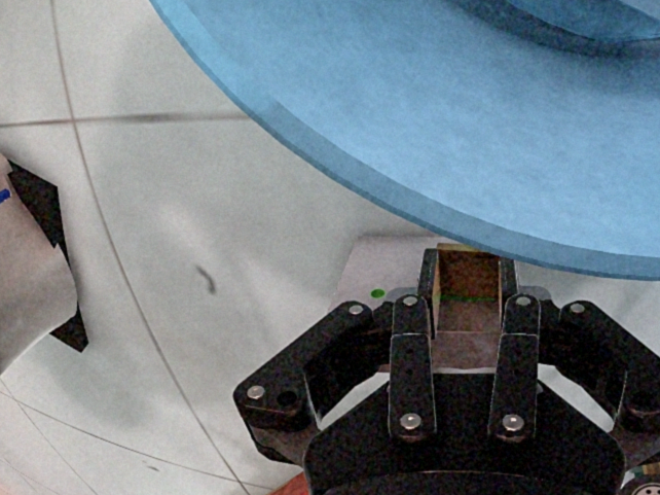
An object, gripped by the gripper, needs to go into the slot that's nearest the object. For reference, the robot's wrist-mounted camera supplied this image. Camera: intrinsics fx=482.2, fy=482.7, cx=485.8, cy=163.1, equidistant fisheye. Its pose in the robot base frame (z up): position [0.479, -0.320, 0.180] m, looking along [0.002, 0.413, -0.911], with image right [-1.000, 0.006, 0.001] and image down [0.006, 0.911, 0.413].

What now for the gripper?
Tilt the object's tail end 3° toward the viewer, pivoting on its leading end. Turn it 6° anticlockwise, as seen from its tail end. Then push it straight in.
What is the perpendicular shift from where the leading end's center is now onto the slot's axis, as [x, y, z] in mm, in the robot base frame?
[-0.4, 0.0, 0.0]
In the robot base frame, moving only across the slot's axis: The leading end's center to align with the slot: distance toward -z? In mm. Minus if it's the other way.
0
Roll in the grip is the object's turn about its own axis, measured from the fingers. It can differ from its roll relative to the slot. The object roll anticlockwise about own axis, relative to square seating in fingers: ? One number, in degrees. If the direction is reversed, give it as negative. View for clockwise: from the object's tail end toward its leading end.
-7
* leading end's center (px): (470, 293)
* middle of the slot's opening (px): (471, 295)
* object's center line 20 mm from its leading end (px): (469, 255)
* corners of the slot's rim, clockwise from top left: (439, 290), (503, 290), (503, 299), (438, 299)
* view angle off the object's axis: 54°
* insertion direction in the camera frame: [0.01, 0.91, 0.41]
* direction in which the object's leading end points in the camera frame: [0.00, 0.93, 0.36]
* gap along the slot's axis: 1 mm
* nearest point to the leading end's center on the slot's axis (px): (470, 293)
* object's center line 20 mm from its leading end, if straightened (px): (468, 257)
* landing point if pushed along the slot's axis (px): (470, 295)
